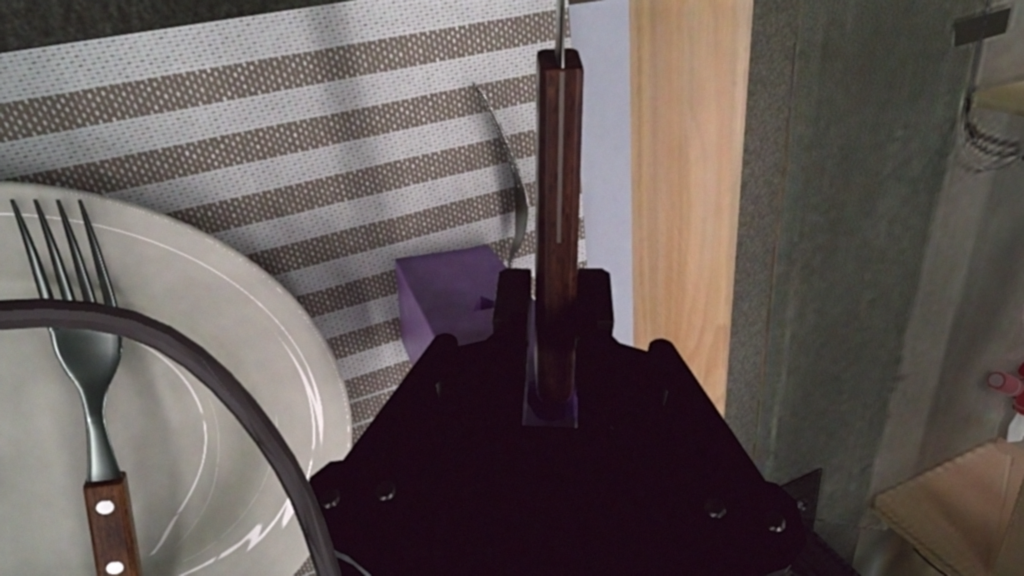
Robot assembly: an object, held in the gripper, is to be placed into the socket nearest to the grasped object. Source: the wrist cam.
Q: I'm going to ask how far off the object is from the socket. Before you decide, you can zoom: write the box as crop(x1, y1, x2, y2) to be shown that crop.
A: crop(380, 170, 670, 460)
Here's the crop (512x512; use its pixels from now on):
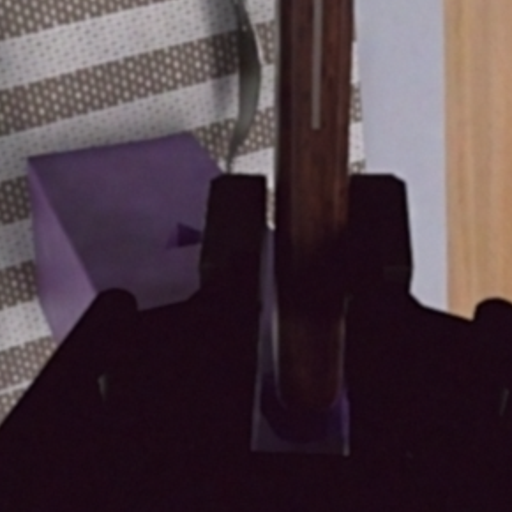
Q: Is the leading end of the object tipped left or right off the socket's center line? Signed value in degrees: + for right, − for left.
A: 0
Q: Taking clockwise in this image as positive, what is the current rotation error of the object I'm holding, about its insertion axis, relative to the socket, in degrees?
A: +19°
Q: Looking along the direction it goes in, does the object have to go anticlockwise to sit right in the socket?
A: Yes
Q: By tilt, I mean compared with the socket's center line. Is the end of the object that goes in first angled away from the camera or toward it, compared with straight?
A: away
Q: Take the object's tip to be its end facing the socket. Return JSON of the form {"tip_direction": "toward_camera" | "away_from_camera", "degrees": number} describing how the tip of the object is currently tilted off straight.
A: {"tip_direction": "away_from_camera", "degrees": 11}
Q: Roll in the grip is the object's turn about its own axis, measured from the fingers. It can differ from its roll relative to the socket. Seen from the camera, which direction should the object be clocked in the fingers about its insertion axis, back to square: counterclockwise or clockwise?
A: clockwise
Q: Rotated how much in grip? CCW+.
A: +5°
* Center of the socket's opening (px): (303, 402)
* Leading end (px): (305, 386)
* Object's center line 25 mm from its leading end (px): (308, 267)
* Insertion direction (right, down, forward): [0.00, 0.89, 0.45]
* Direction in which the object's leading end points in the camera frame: [0.02, 0.80, 0.60]
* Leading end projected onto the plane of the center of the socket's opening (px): (305, 403)
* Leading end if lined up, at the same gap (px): (303, 384)
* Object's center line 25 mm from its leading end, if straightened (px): (310, 250)
